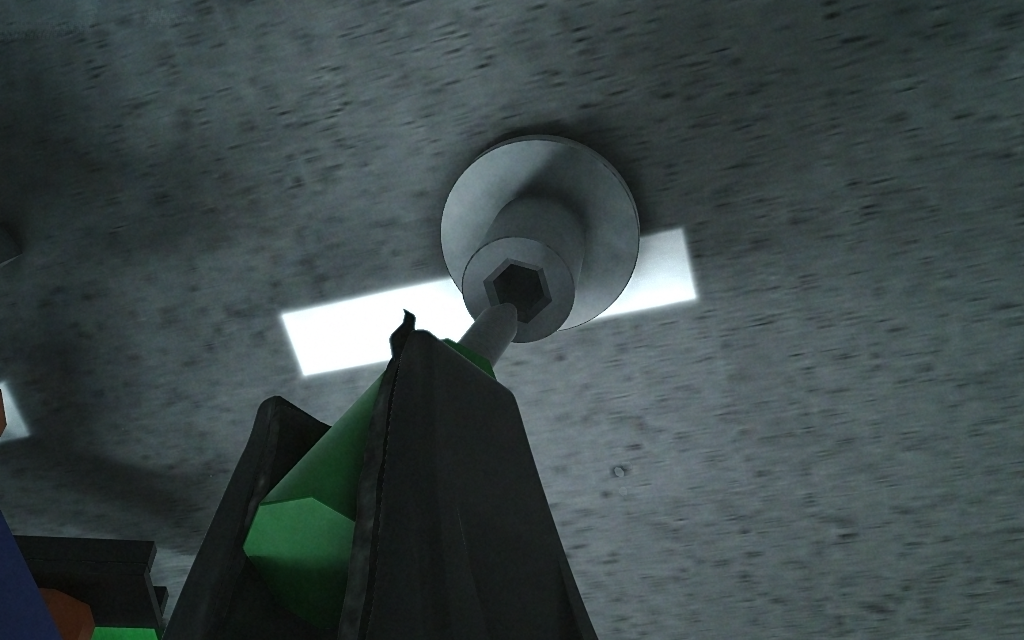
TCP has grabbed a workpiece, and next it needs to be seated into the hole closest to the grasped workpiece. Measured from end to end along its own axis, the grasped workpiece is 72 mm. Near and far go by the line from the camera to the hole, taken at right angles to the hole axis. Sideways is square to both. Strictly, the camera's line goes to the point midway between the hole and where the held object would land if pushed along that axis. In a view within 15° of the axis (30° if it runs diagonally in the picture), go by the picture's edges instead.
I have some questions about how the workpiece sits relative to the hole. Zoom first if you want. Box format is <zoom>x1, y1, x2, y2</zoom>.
<zoom>420, 190, 600, 370</zoom>
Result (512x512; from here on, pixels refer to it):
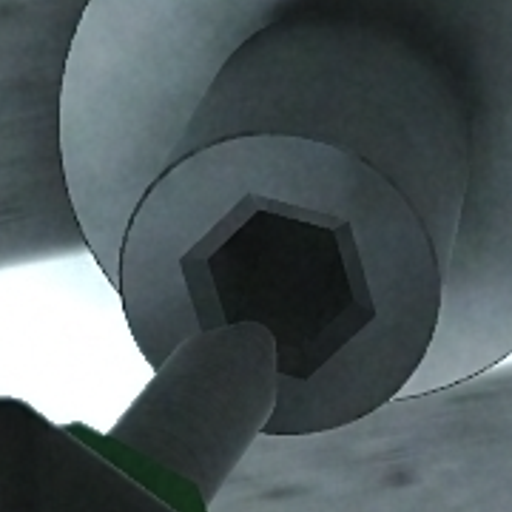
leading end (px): [252, 342]
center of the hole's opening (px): [277, 288]
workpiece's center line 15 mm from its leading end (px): [180, 438]
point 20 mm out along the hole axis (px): [232, 402]
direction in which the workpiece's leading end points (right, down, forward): [0.27, -0.37, 0.89]
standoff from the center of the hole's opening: 12.4 mm
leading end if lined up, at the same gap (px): [250, 356]
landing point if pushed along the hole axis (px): [280, 275]
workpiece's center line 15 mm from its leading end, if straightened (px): [214, 438]
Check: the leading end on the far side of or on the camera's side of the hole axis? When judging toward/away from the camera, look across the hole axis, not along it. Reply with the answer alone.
camera's side
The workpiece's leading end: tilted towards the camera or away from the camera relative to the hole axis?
towards
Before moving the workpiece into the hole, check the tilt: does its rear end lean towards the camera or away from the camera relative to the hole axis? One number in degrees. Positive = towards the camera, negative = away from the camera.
-3
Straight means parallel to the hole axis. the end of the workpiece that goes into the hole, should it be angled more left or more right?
left
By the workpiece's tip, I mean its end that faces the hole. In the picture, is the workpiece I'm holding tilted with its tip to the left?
No
